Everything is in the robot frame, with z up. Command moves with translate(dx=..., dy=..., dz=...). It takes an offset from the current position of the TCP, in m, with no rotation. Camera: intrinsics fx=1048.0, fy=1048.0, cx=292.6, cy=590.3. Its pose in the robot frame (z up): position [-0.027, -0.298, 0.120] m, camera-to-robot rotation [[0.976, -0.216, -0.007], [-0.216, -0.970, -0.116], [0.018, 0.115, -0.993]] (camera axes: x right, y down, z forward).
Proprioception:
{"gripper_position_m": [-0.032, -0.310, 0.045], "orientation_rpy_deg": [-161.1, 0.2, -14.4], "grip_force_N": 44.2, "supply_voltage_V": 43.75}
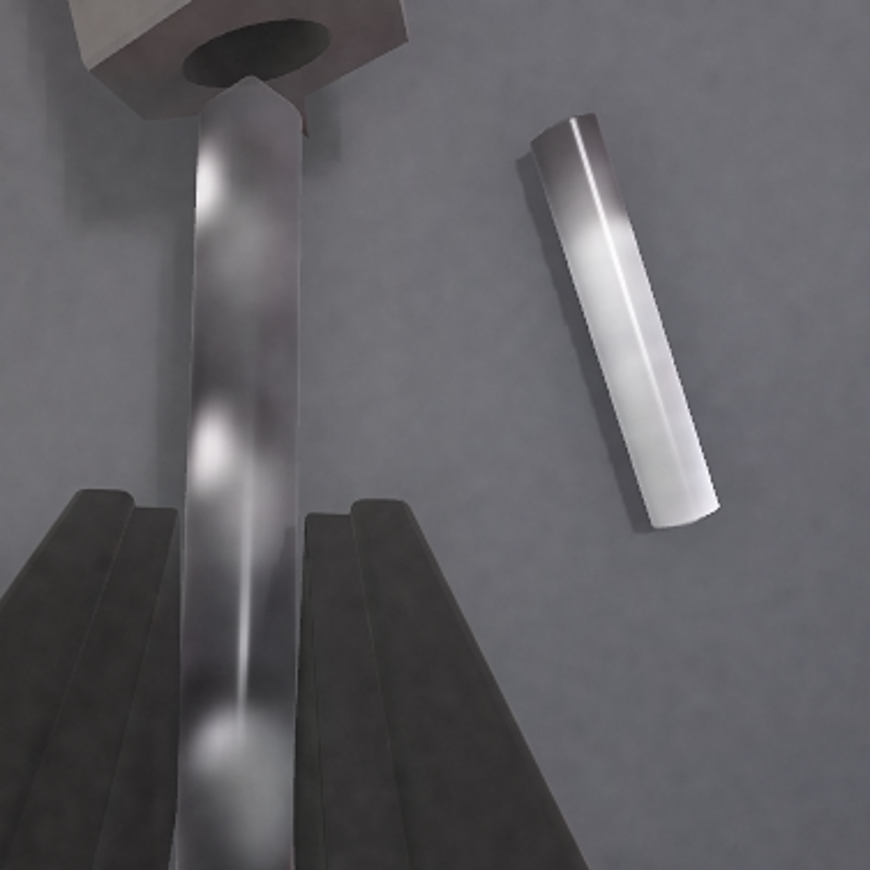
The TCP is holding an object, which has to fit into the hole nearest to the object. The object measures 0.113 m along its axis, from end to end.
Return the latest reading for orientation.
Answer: [-161.1, 0.2, -14.4]
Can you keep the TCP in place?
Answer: translate(dx=0.000, dy=0.000, dz=0.000)
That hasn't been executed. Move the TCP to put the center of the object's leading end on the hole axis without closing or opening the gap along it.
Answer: translate(dx=0.001, dy=0.000, dz=0.003)
